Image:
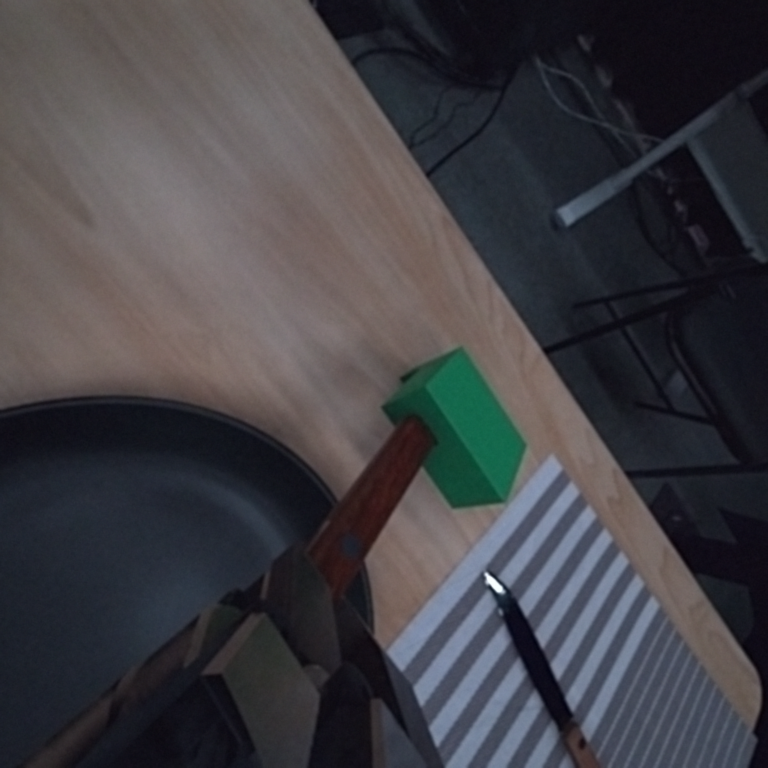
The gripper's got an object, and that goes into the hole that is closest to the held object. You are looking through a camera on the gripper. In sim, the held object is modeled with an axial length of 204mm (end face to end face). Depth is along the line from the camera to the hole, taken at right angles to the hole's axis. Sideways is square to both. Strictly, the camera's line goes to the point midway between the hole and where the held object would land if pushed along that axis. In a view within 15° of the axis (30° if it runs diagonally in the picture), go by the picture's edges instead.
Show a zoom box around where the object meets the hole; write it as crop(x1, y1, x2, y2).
crop(310, 380, 470, 540)
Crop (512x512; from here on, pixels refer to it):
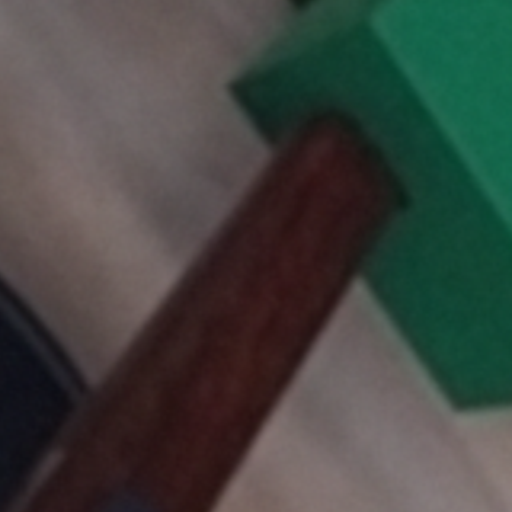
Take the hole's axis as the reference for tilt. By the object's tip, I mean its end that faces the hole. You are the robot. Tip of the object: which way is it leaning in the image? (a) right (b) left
b
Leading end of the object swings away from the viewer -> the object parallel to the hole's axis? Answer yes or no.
no
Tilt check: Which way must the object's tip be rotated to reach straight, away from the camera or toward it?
The tip must be rotated 5° toward the camera.
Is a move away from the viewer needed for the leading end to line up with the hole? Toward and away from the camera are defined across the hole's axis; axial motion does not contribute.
yes
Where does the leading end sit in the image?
(346, 158)
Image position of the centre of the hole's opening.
(349, 164)
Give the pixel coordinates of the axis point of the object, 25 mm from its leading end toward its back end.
(267, 275)
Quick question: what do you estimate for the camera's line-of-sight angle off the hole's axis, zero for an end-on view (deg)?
46
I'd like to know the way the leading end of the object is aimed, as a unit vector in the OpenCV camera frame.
[0.45, -0.44, 0.78]
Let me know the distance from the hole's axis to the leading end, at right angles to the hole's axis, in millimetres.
2
